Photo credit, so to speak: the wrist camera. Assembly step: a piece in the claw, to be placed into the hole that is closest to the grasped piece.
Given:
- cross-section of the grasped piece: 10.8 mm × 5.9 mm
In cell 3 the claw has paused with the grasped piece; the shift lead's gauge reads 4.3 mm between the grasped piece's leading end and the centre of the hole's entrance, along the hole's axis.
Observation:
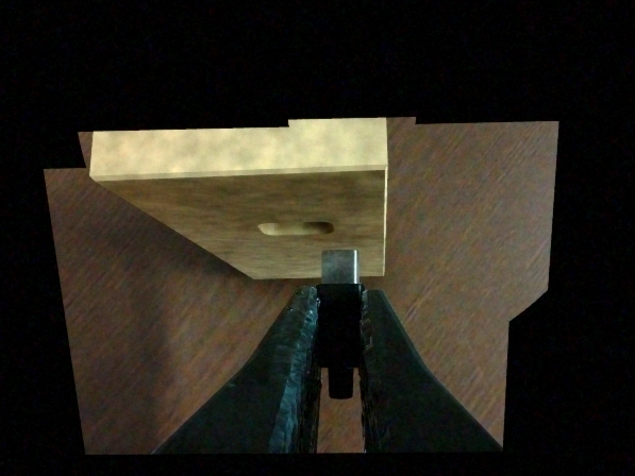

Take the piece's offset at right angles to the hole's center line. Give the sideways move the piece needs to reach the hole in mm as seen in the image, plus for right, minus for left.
-9.4 mm
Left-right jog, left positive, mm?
9.4 mm
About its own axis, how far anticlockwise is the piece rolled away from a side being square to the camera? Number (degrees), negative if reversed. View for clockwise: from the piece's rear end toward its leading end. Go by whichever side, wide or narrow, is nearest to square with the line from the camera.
+8
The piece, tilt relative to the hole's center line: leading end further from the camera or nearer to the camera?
Nearer
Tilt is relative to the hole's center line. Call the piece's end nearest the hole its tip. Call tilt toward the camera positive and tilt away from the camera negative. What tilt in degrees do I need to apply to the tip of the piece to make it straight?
-4°
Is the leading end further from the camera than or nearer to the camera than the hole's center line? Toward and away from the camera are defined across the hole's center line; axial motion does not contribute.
Further
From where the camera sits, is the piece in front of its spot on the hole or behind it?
behind
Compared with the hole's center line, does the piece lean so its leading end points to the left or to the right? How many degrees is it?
0°
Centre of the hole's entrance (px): (296, 228)
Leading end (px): (340, 250)
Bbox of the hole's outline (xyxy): [257, 221, 334, 235]
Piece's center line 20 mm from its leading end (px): (340, 342)
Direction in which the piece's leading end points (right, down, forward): [-0.01, -0.99, 0.13]
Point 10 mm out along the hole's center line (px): (296, 274)
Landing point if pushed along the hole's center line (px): (339, 230)
